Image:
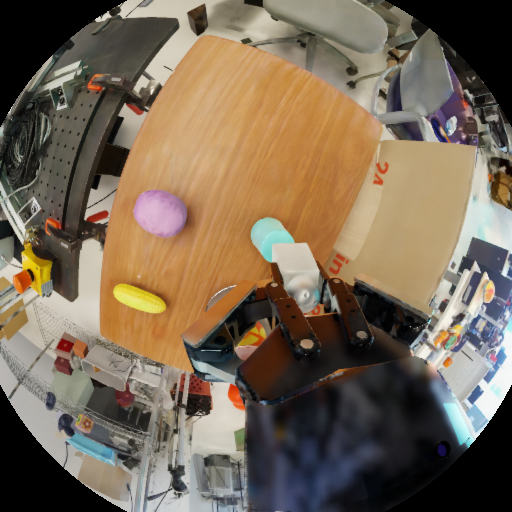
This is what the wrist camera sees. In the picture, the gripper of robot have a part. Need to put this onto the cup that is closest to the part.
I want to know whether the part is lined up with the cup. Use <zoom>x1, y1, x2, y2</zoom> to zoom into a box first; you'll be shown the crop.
<zoom>240, 220, 350, 330</zoom>
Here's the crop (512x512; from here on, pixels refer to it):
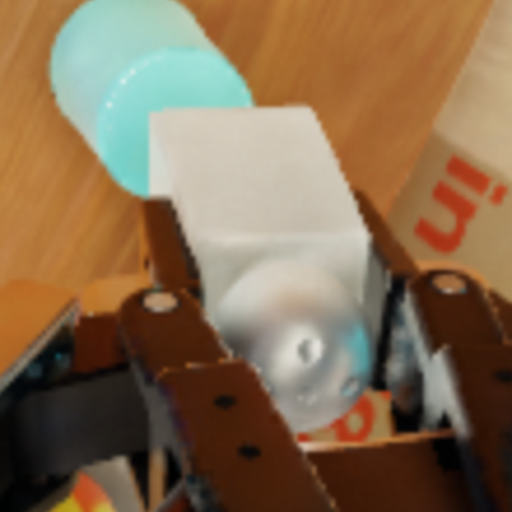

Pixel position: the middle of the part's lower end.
x=229, y=183

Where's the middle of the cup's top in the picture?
x=179, y=128

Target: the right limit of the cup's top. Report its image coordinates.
x=256, y=126

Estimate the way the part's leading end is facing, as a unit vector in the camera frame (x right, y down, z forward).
[0.01, -0.37, 0.93]

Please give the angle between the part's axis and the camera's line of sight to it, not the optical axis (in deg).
24°

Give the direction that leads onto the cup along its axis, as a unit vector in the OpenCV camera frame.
[-0.12, -0.32, 0.94]

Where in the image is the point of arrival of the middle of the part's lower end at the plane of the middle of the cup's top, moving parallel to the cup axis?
x=204, y=152

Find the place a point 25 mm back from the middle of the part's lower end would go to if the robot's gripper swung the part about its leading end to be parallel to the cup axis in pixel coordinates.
x=264, y=226

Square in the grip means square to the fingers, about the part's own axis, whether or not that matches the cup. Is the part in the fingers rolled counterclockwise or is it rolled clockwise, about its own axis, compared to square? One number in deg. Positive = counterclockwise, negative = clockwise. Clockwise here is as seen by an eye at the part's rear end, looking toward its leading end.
0

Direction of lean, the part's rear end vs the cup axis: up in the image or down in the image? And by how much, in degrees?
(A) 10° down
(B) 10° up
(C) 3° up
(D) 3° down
D

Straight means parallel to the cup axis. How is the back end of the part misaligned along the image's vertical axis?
Tilted down

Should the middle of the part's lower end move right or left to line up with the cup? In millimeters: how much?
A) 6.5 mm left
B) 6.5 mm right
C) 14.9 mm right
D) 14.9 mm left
A

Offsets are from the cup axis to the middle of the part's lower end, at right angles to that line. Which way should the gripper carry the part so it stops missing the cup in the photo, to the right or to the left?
It should carry it to the left.

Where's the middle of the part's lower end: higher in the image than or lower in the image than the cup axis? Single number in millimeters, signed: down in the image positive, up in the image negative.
6.2

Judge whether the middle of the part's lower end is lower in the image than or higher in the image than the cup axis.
lower

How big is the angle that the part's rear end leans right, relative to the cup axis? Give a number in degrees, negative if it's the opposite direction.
-7

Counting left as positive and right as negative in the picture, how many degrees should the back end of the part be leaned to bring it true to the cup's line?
-7°
